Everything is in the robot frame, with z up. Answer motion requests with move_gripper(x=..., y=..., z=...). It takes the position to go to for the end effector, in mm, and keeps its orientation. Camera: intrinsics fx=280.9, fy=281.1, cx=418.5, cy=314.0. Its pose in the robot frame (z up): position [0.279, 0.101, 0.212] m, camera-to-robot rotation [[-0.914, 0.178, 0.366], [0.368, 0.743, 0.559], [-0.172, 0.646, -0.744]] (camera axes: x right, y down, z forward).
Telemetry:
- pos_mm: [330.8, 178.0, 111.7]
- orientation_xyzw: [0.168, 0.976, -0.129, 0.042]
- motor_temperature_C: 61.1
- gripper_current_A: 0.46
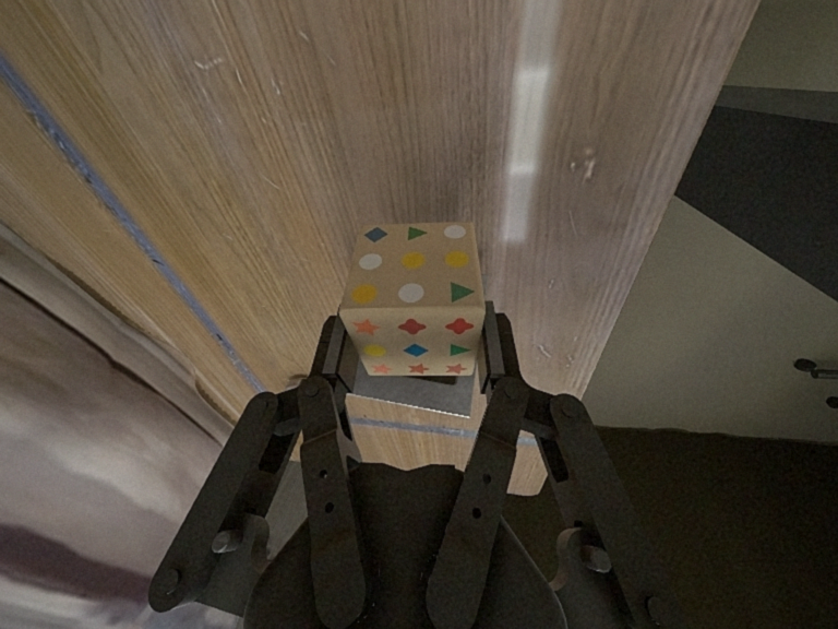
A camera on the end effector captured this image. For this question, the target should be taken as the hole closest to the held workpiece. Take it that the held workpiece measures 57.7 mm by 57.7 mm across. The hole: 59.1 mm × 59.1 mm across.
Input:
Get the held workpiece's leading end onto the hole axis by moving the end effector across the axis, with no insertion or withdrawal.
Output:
move_gripper(x=330.8, y=176.2, z=109.4)
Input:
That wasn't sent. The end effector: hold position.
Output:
move_gripper(x=330.8, y=178.0, z=111.7)
